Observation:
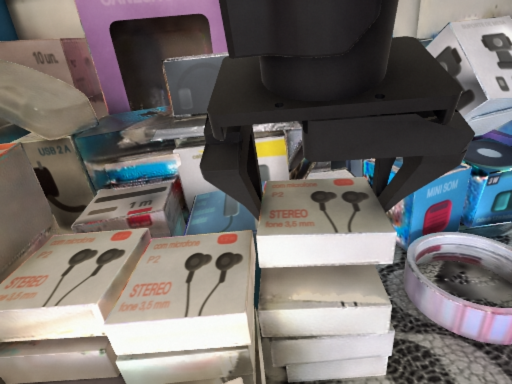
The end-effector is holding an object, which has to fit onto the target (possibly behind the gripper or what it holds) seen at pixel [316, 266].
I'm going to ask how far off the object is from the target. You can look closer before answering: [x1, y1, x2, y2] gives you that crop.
[110, 94, 400, 384]
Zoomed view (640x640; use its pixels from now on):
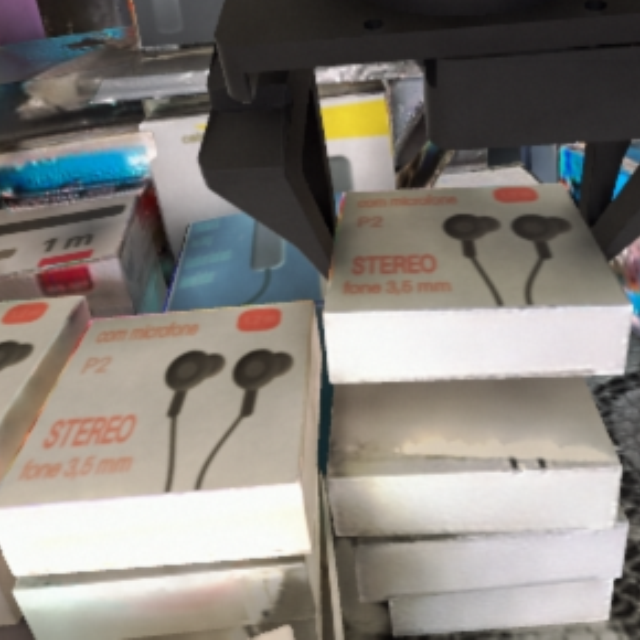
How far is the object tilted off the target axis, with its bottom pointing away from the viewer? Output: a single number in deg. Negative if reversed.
0
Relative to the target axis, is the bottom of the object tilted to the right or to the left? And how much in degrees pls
Left, 2°
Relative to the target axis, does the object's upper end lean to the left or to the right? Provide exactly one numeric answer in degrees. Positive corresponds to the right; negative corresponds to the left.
2
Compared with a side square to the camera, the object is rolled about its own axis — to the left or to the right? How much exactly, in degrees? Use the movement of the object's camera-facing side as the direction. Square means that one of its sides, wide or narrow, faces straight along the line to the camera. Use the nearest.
Right, 5°
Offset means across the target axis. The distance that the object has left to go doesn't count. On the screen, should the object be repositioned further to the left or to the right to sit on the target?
It should be repositioned further to the left.
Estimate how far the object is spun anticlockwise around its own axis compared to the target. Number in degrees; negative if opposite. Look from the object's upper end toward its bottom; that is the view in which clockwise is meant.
-1
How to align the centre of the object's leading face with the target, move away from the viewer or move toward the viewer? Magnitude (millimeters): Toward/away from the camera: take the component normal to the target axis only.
Toward, 15.2 mm
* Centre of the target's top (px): x=455, y=379
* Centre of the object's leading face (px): x=459, y=303
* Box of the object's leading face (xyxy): [329, 241, 625, 384]
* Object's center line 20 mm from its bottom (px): x=460, y=247
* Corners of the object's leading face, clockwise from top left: x=345, y=248, x=558, y=241, x=625, y=381, x=329, y=384
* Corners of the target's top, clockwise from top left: x=337, y=318, x=554, y=303, x=625, y=468, x=324, y=480
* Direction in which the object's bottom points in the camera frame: [0.09, 0.89, 0.44]
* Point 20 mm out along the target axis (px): x=452, y=326
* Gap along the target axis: 17.7 mm
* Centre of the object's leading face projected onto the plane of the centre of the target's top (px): x=462, y=348
